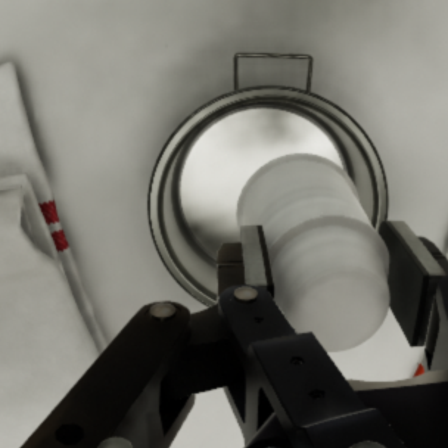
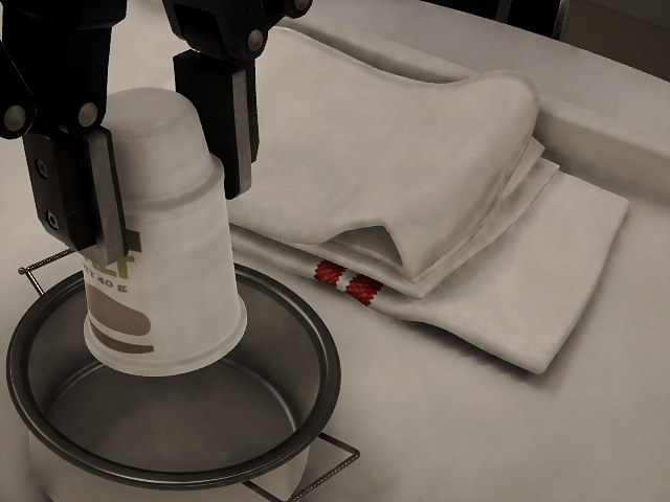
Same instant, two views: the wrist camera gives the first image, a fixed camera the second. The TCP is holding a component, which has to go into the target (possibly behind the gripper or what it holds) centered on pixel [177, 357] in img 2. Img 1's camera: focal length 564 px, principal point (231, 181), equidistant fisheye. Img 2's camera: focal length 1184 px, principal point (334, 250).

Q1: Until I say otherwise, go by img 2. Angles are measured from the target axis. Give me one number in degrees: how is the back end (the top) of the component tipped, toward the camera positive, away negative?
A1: -5°
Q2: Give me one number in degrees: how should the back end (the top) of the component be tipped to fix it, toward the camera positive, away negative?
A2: +5°
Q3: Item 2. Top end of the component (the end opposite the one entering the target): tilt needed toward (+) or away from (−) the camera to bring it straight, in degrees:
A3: 5°
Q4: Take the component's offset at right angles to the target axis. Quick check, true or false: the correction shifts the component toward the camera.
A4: False
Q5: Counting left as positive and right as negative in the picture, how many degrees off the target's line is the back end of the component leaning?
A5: 9°
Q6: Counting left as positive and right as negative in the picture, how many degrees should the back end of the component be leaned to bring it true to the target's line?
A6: -9°
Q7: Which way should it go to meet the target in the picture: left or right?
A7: Right
